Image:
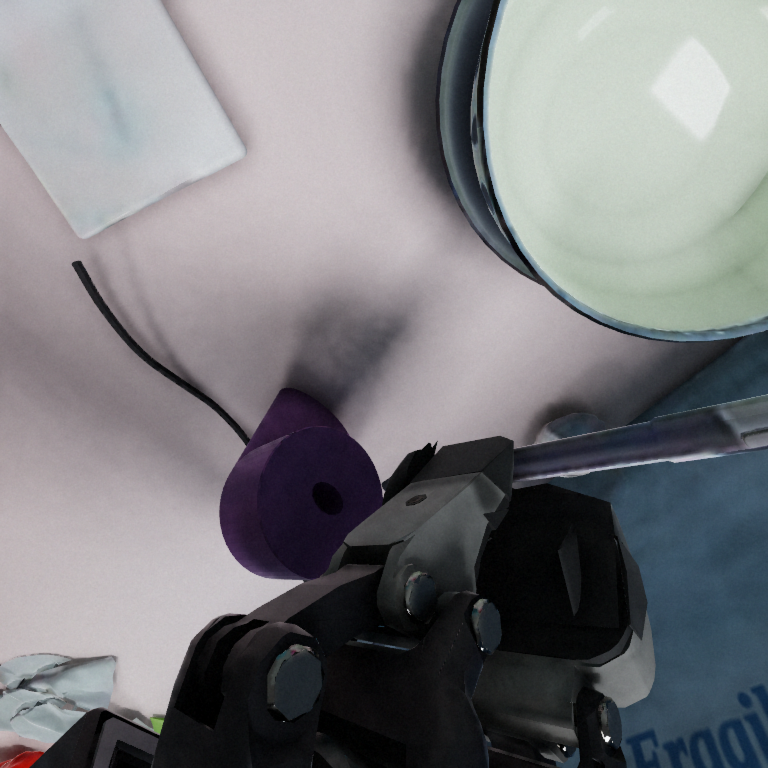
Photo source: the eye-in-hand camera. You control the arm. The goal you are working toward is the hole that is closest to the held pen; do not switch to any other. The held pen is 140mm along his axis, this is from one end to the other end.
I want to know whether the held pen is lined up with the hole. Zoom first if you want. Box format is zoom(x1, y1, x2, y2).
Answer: zoom(290, 410, 440, 560)
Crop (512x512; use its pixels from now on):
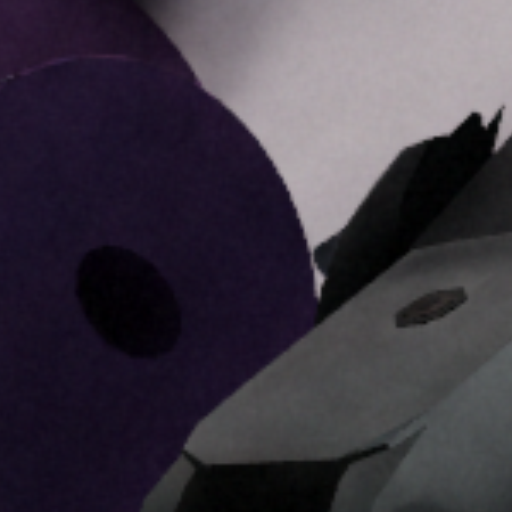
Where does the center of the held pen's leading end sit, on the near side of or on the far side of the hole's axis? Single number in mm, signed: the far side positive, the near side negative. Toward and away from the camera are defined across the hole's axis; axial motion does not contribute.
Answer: 9
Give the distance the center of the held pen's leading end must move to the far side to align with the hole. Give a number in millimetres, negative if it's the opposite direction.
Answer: -9
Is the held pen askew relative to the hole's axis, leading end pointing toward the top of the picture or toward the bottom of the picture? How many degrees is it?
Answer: Up, 1°
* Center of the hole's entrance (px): (129,302)
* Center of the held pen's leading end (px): (327,264)
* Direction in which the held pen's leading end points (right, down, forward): [-0.70, 0.28, 0.66]
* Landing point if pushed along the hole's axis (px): (197,290)
